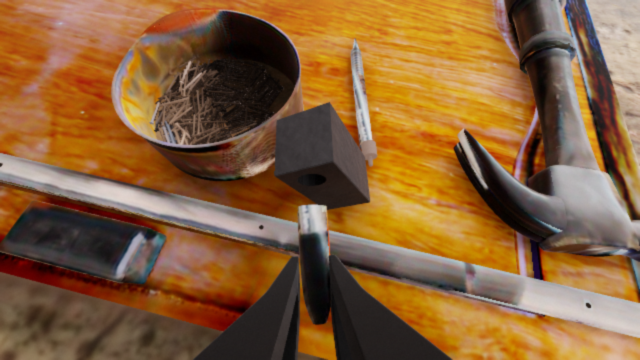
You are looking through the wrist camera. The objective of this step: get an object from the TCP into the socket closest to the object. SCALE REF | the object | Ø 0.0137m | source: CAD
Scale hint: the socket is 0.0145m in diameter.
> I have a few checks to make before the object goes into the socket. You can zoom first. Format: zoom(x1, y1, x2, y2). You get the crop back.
zoom(220, 130, 410, 320)
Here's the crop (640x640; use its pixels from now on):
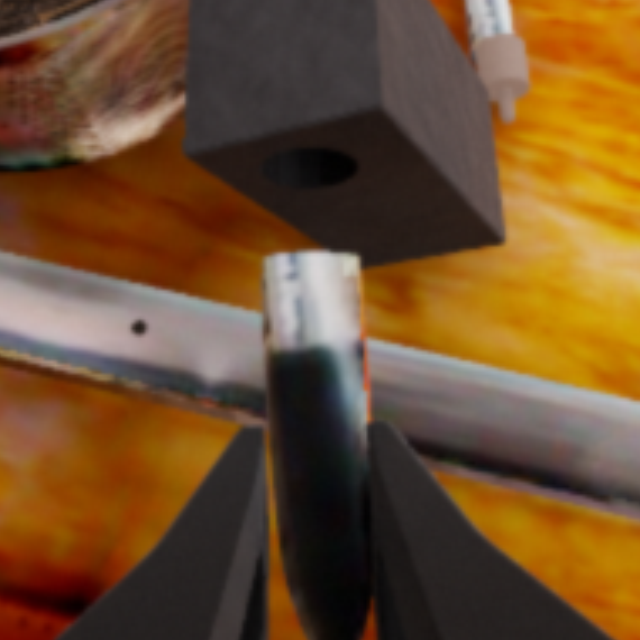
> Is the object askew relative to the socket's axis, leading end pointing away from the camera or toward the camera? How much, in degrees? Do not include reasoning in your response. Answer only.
Toward, 10°
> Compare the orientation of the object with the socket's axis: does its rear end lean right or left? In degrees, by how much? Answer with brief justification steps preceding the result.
Leading end at (310, 257)
30 mm back along its center line: (321, 490)
If it were straight, that would be at (316, 491)
The difference has a component of 5.5 px right
At about 8.02 px/mm, that's 5.5 / 8.02 = 0.7 mm
Its rear end leans asin(0.7 / 30) = 1° that way, so its leading end points left
Answer: Right, 1°
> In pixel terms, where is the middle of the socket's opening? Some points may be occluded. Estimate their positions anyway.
(309, 168)
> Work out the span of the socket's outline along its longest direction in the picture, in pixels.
98 px
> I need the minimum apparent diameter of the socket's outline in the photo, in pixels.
40 px
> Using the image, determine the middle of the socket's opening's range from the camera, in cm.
12.7 cm
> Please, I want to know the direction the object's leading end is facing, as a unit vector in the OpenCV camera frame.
[-0.05, -0.97, 0.24]
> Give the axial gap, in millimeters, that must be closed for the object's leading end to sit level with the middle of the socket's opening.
14.3 mm
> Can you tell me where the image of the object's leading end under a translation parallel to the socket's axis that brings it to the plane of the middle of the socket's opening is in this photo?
(308, 161)
